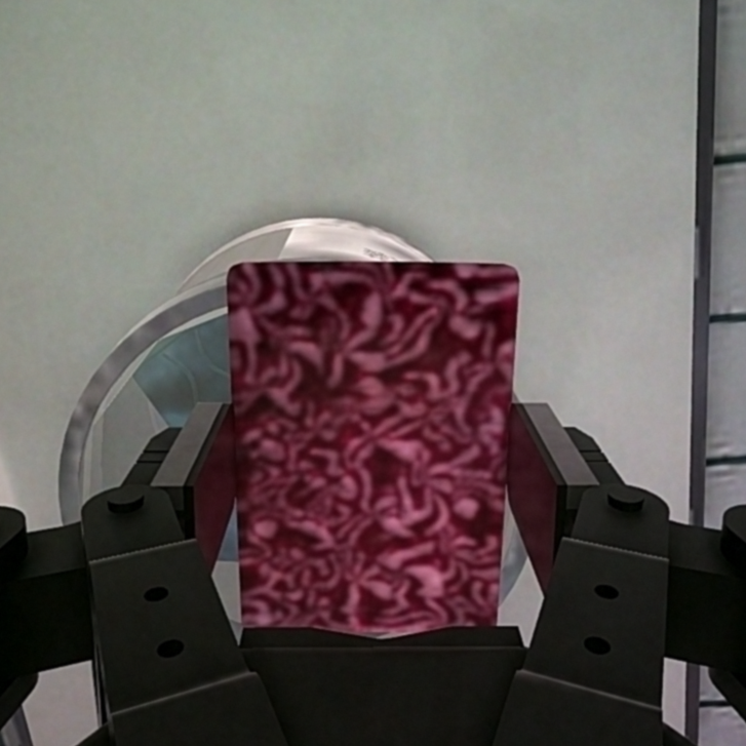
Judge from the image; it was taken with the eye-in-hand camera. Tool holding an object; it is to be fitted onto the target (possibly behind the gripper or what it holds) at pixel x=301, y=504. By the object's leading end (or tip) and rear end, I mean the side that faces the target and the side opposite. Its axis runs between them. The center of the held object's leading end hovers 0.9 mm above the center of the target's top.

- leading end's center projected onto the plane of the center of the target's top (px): (368, 457)

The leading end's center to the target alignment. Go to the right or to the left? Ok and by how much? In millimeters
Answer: left, 14 mm

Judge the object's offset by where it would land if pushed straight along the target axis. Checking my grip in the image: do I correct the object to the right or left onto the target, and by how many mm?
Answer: Left, 14 mm

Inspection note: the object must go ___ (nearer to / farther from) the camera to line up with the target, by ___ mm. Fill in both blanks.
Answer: Farther from, 12 mm
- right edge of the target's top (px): (541, 512)
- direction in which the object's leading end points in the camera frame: [-0.02, -0.28, 0.96]
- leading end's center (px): (368, 459)
